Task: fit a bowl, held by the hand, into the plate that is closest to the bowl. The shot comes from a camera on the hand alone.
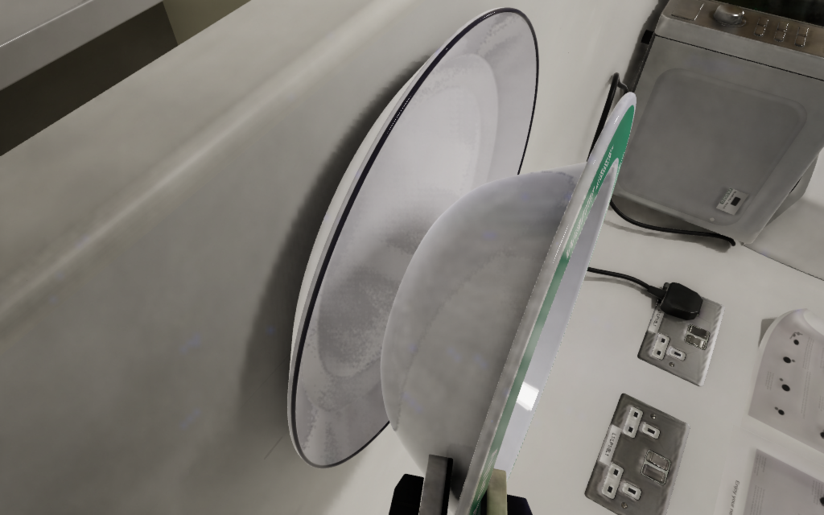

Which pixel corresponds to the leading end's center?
(429, 299)
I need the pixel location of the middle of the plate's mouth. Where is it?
(441, 253)
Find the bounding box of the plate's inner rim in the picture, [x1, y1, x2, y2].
[296, 12, 536, 465]
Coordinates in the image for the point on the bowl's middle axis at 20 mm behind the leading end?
(480, 319)
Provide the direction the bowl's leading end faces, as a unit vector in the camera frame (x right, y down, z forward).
[-0.89, -0.32, 0.33]
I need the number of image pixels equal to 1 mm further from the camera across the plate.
0.6
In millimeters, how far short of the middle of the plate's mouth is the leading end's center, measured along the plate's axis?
12.1 mm
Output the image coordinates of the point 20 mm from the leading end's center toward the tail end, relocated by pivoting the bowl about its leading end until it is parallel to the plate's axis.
(478, 323)
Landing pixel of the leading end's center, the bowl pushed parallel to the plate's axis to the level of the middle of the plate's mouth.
(400, 285)
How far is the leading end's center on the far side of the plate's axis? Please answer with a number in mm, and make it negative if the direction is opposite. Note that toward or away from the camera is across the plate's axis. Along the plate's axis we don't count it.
-31.7
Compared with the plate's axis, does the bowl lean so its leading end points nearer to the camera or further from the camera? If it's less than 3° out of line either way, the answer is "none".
none
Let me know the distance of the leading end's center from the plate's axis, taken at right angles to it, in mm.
36.7
